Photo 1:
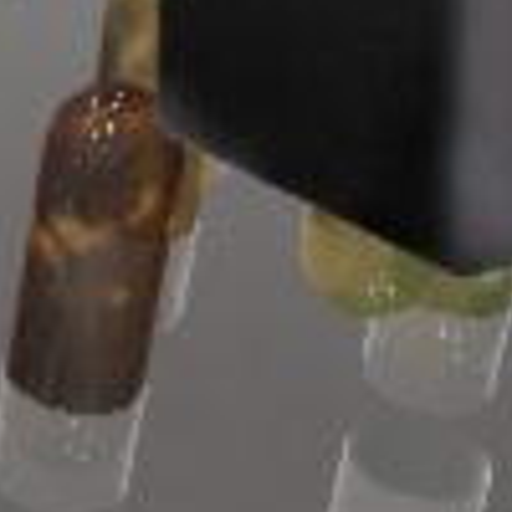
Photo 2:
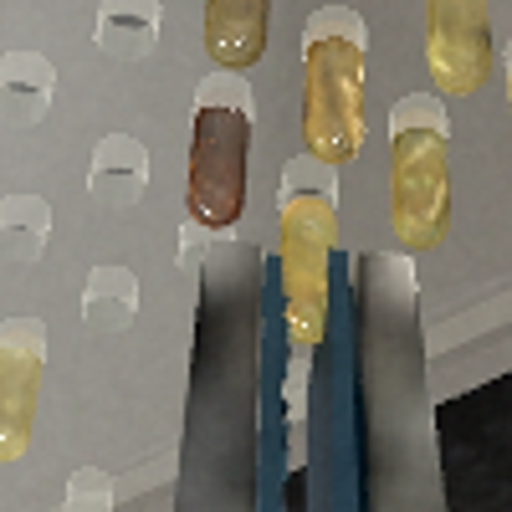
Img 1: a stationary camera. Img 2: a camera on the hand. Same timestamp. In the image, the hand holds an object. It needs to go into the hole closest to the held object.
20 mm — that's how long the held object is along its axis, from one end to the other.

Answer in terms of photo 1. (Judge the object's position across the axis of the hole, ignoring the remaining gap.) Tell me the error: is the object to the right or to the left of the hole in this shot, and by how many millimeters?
To the left, 4 millimeters

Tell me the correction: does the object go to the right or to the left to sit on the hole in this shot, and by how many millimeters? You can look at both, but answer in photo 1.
To the right, 4 millimeters

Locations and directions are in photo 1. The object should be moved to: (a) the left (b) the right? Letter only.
b

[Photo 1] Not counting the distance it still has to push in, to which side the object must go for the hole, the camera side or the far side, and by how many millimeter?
To the camera side, 3 mm.

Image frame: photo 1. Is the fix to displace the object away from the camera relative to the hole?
No

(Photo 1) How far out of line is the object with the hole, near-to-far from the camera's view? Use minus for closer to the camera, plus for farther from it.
+3 mm
